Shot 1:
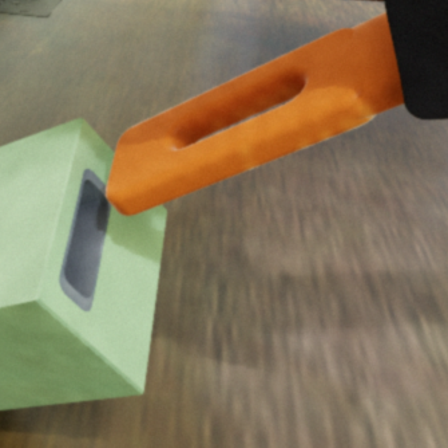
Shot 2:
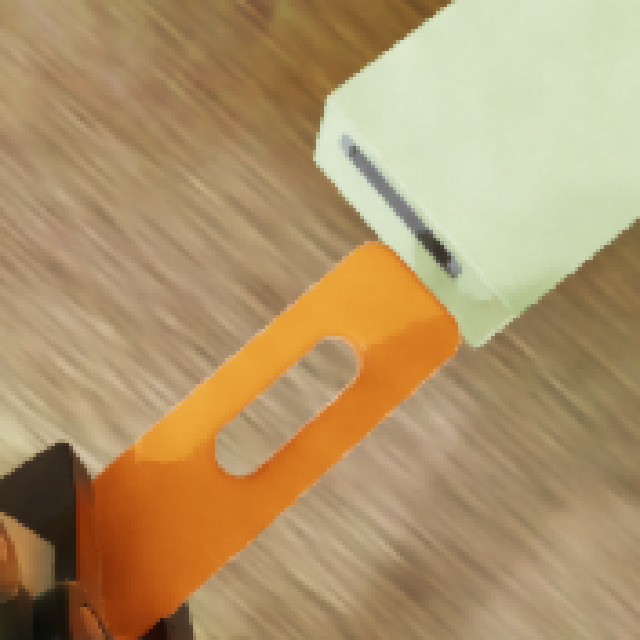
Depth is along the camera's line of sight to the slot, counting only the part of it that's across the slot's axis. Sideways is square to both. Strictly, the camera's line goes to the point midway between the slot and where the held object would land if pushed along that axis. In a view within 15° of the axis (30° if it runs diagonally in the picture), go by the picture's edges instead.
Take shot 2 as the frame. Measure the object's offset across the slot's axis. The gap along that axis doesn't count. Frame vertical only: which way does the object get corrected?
Toward the top

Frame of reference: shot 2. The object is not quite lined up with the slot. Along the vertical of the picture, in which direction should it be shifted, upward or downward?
Upward

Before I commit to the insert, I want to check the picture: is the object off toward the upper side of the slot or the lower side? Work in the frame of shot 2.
It's off toward the lower side in the picture.

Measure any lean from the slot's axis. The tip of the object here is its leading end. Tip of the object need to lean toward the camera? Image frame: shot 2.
Yes

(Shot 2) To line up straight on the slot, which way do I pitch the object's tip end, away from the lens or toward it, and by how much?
Toward the lens, 5°

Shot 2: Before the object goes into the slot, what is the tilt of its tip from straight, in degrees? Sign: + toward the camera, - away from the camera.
-5°

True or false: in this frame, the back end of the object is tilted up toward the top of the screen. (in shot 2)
False

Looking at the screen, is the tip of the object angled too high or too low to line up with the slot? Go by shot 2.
Too high

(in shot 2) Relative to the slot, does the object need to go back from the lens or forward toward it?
Back from the lens, 2.6 mm.

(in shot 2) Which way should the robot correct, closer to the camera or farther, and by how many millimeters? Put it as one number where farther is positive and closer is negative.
+2.6 mm

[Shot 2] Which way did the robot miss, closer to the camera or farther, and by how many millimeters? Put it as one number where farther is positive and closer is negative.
-2.6 mm
